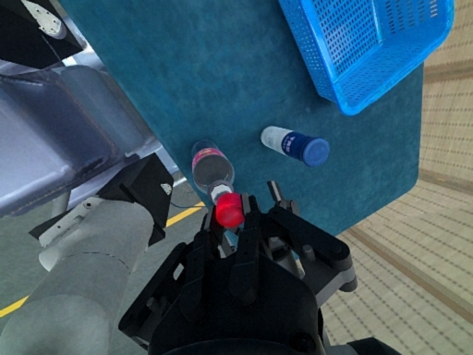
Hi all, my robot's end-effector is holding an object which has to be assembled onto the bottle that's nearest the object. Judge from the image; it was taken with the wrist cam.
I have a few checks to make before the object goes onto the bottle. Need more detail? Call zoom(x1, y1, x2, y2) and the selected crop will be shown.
zoom(170, 140, 270, 240)
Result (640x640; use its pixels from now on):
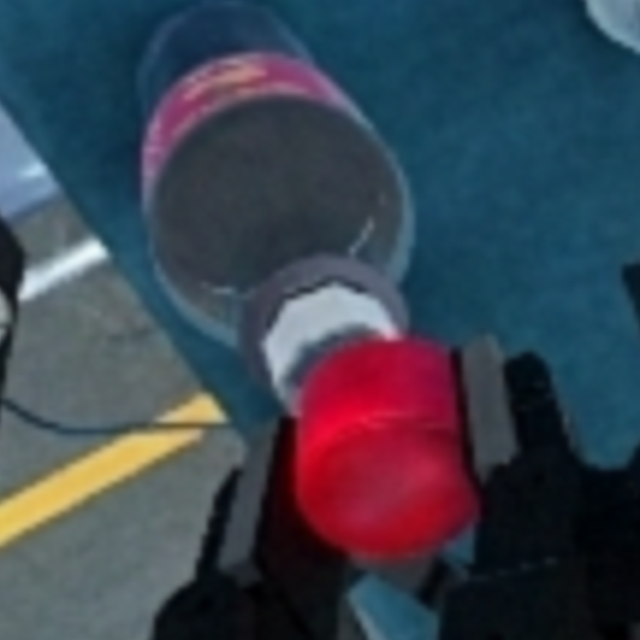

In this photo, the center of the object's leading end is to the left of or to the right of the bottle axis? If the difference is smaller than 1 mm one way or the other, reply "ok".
right

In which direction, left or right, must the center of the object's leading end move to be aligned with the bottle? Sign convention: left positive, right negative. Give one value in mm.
+5.1

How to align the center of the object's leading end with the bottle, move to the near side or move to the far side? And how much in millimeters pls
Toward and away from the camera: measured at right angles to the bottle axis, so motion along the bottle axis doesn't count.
far side, 0.4 mm

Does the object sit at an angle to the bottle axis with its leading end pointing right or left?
right

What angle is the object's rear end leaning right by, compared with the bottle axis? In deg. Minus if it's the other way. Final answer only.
-12.8
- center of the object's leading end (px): (389, 410)
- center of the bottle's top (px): (345, 384)
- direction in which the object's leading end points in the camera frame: [-0.07, -0.51, 0.86]
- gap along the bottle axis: 13.8 mm
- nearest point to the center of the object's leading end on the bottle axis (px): (361, 425)
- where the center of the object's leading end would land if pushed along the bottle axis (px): (371, 371)
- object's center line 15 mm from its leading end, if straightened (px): (412, 460)
